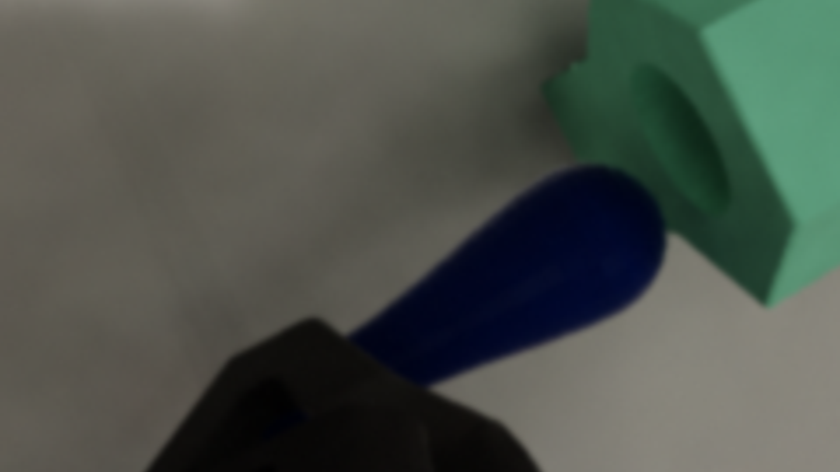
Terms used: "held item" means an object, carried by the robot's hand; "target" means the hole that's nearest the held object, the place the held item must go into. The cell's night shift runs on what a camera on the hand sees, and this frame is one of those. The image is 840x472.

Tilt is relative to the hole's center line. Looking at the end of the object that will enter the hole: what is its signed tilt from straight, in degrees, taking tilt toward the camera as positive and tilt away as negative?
13°
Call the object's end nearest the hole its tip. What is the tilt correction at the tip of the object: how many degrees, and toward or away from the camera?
13° away from the camera
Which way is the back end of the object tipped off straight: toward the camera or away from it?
The back end is tipped away from the camera.
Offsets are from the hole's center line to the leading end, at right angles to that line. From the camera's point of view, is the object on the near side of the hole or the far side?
The far side.
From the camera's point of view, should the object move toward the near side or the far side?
Toward the near side.
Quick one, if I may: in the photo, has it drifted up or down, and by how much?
Down, 5 mm
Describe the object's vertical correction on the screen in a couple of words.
Move it up
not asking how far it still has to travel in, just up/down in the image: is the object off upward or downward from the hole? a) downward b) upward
a
